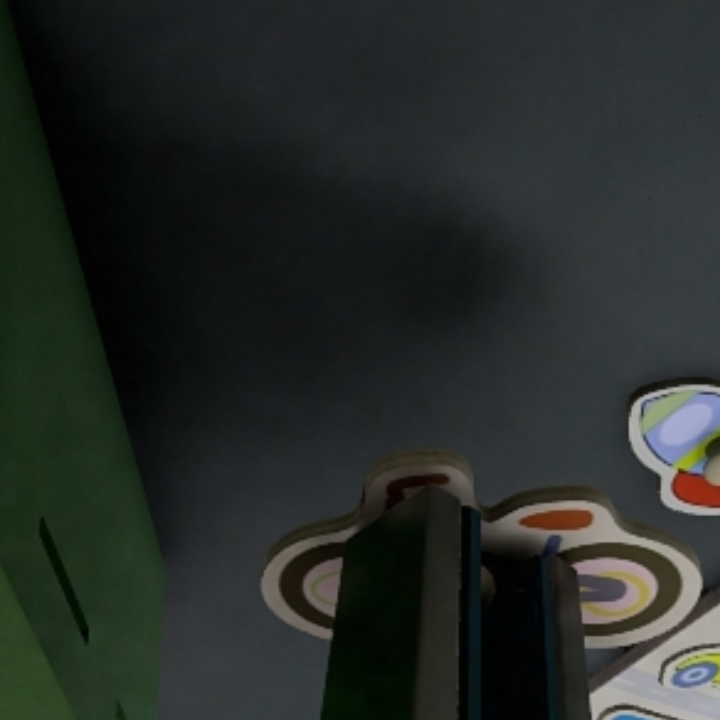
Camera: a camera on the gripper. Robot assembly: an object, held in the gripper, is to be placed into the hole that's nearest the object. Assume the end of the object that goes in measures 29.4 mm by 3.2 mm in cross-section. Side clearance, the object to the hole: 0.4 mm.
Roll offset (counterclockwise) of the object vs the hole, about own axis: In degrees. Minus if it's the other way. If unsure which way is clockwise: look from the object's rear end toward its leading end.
+1
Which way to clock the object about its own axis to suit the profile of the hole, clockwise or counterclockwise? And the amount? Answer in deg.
Clockwise, 1 degree
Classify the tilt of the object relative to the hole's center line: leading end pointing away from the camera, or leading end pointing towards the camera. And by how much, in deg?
Away, 4 degrees
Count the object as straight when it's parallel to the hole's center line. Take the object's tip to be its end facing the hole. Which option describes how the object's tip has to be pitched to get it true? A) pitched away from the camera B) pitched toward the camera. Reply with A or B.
B
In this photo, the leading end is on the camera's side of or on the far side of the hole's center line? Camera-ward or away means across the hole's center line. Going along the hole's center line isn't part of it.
Far side
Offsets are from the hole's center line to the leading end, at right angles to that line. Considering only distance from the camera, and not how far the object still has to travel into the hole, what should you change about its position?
Move it closer to the camera
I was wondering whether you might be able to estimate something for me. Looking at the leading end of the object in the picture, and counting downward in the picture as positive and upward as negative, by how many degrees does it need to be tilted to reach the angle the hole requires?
+8°
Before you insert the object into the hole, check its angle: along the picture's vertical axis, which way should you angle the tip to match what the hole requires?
Down
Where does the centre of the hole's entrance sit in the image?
(65, 584)
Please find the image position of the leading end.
(261, 581)
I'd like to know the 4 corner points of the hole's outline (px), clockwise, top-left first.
(41, 512), (89, 628), (87, 647), (38, 533)
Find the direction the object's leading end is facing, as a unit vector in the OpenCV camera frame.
[-1.00, -0.04, -0.01]
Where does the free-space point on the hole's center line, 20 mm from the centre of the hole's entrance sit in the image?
(194, 572)
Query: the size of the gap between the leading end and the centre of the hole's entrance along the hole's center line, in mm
30.4 mm
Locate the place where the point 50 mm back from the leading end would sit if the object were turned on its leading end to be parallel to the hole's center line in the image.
(559, 552)
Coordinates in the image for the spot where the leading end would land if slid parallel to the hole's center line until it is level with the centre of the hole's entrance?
(70, 599)
